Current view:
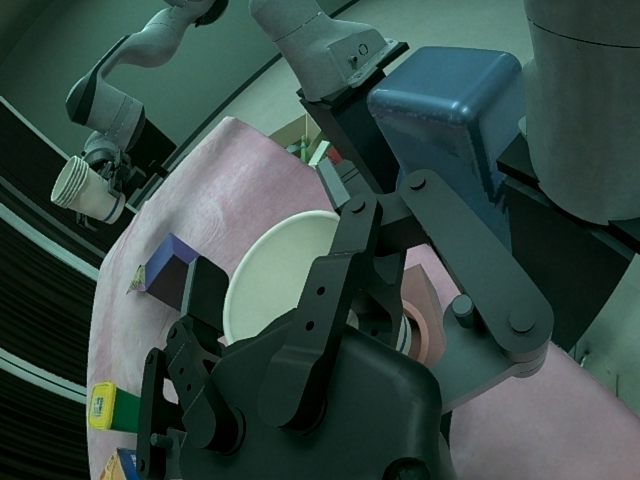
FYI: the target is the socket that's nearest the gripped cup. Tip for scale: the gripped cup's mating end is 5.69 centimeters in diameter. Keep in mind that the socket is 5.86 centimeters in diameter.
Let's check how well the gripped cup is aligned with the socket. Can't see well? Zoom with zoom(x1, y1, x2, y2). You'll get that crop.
zoom(180, 210, 440, 470)
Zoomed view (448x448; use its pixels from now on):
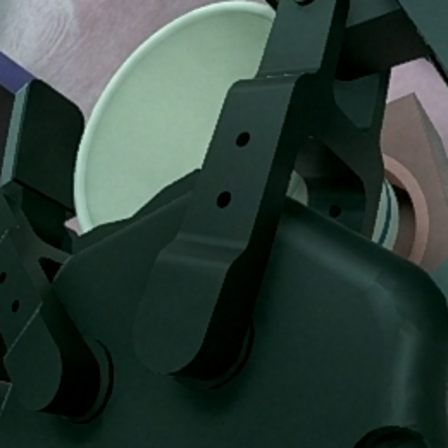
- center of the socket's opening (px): (341, 231)
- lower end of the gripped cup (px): (329, 226)
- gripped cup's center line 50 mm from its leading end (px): (253, 178)
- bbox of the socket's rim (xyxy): [273, 160, 416, 307]
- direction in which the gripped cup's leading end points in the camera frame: [0.55, 0.52, 0.65]
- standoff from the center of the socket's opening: 14.6 mm
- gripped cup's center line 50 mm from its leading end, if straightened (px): (257, 178)
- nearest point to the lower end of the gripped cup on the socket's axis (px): (325, 221)
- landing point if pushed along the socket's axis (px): (344, 235)
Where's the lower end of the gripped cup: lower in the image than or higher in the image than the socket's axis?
lower
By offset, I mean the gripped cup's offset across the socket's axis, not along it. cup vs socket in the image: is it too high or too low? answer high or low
low
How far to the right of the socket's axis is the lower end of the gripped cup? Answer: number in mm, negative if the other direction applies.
1.3
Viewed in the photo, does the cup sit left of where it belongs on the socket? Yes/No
No
